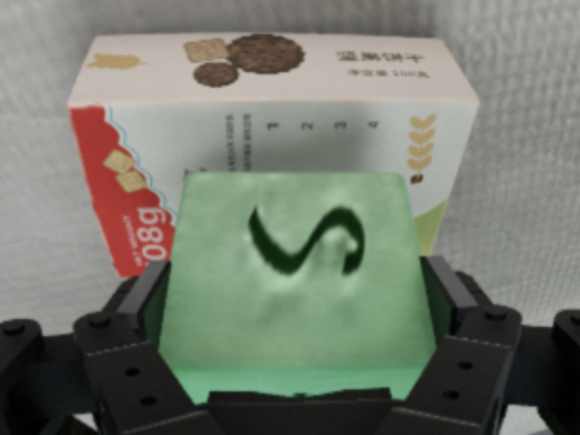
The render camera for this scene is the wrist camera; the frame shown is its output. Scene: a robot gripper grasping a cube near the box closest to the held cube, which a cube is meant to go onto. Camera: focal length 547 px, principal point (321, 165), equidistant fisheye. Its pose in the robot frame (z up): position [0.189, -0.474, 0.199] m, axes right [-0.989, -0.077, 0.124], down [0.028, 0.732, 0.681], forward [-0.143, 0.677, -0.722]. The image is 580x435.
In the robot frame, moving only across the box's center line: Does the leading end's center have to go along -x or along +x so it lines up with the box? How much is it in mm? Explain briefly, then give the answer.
Move right ≈ -6.0 mm, along [-0.99, -0.10, 0.00]
Move to the far side ≈ 5.2 mm, along [-0.10, 0.99, 0.00]
x: -6.0 × -0.99 + 5.2 × -0.1 = 5.4 mm
Answer: +x, 5.4 mm
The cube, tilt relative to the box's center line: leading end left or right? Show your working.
Leading end at (296, 238)
50 mm back along its center line: (299, 362)
If it were straight, that would be at (312, 362)
The difference has a component of 13.1 px left
At about 3.26 px/mm, that's 13.1 / 3.26 = 4.0 mm
Its tail end leans asin(4.0 / 50) = 5° that way, so its leading end points right
Answer: Right
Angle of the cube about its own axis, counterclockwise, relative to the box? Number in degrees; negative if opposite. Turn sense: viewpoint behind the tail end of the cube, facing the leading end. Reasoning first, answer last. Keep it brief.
Across its leading end, its midline runs from (198, 237) to (394, 238)
Matched to the box, that would run from (197, 236) to (393, 239)
So it's rolled about 2° counterclockwise
Answer: 2
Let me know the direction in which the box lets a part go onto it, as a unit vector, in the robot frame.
[0.00, 0.00, -1.00]
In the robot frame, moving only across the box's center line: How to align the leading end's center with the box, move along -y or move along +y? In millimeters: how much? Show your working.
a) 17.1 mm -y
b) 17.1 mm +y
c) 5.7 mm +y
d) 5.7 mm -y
Move right ≈ -6.0 mm, along [-0.99, -0.10, 0.00]
Move to the far side ≈ 5.2 mm, along [-0.10, 0.99, 0.00]
y: -6.0 × -0.1 + 5.2 × 0.99 = 5.7 mm
Answer: c
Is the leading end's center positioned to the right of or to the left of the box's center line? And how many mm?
Right, 6.0 mm
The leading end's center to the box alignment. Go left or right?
Left
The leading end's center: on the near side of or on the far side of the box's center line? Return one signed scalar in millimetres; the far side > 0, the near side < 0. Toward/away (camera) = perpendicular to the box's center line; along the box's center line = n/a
-5.2
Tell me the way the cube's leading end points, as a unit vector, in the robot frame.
[-0.08, 0.01, -1.00]
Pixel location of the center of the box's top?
(276, 202)
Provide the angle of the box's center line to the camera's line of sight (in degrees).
47°
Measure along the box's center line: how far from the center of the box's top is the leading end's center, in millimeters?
23.6 mm
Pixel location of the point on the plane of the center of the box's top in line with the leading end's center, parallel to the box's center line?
(290, 192)
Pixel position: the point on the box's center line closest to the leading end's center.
(281, 249)
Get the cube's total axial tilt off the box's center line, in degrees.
5°
